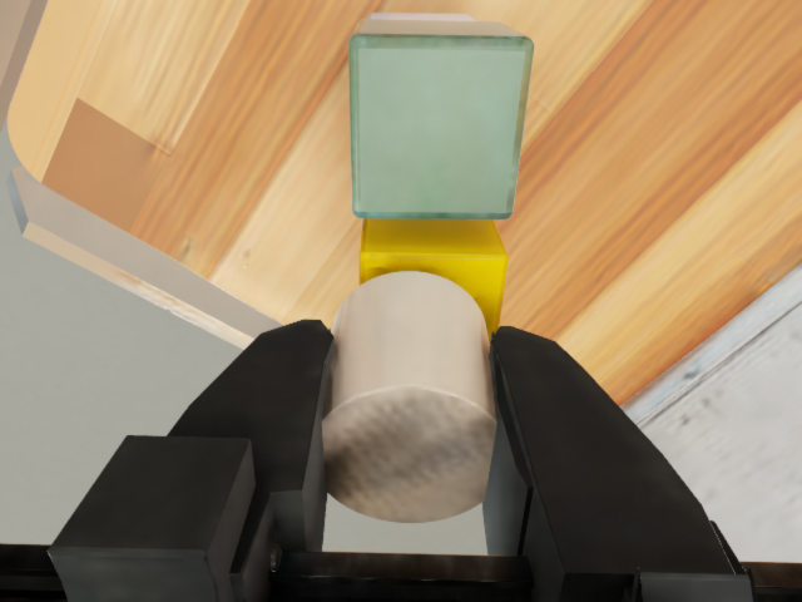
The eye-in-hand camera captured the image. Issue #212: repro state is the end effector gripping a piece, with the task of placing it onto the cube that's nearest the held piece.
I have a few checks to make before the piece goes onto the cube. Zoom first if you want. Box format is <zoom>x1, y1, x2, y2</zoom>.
<zoom>270, 190, 650, 570</zoom>
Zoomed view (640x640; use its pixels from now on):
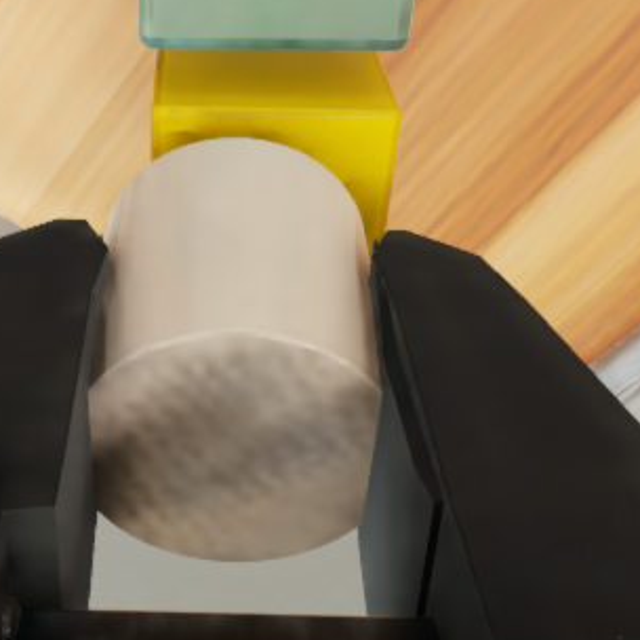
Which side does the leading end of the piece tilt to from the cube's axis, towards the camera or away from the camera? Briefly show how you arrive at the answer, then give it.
If it were straight, the piece would be seen about 35° from end-on
It's seen about 37° from end-on
Its rear end leans 37 - 35 = 2° away from the camera, so its leading end points towards the camera
Final answer: towards
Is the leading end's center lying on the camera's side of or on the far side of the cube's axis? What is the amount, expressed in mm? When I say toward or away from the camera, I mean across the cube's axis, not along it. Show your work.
Leading end at (234, 247), cube at (269, 219)
Gap along the axis ≈ 5.7 mm
Pushed straight on, it lands at (233, 219)
Its miss has a component of 2.7 px towards the camera
Scale that way ≈ 7.26 px/mm
Offset = 2.7 / 7.26 = 0.4 mm
Final answer: camera's side, 0.4 mm
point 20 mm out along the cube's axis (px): (280, 330)
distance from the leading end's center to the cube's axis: 4.2 mm
